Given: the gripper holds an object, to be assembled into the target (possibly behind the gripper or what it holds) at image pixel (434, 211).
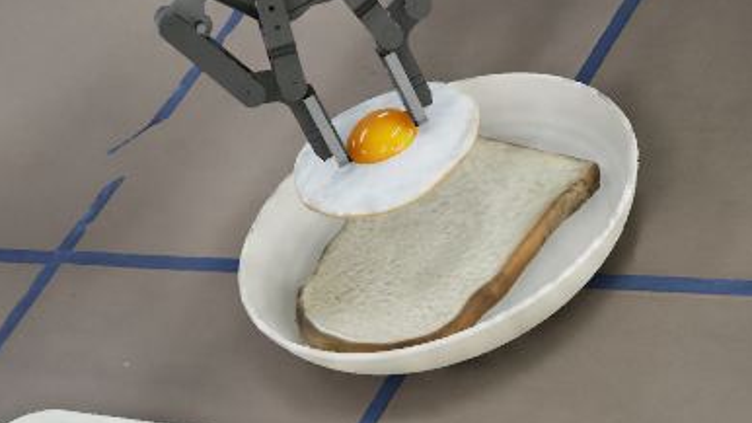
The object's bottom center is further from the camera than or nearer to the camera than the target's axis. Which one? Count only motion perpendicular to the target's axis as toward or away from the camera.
further
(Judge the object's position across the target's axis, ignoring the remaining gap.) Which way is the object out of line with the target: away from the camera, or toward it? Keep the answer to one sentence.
It is out of line away from the camera.
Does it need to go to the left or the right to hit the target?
right
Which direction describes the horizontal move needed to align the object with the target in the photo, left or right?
Right
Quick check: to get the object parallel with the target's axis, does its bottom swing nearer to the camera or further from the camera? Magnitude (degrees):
1° further
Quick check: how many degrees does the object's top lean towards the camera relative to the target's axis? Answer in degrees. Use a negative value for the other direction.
-1
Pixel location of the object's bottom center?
(390, 154)
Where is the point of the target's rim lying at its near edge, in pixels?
(487, 322)
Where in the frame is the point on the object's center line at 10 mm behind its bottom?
(382, 137)
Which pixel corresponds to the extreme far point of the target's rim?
(386, 109)
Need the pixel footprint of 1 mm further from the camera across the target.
1.2
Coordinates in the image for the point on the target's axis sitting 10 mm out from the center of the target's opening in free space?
(426, 195)
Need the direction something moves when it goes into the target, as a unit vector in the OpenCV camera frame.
[0.36, 0.73, 0.58]
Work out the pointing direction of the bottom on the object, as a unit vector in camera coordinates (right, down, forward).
[0.37, 0.74, 0.56]
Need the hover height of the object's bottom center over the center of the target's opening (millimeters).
33.4
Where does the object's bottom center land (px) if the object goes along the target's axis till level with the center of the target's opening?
(416, 208)
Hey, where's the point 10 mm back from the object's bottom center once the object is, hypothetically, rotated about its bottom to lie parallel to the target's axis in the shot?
(383, 138)
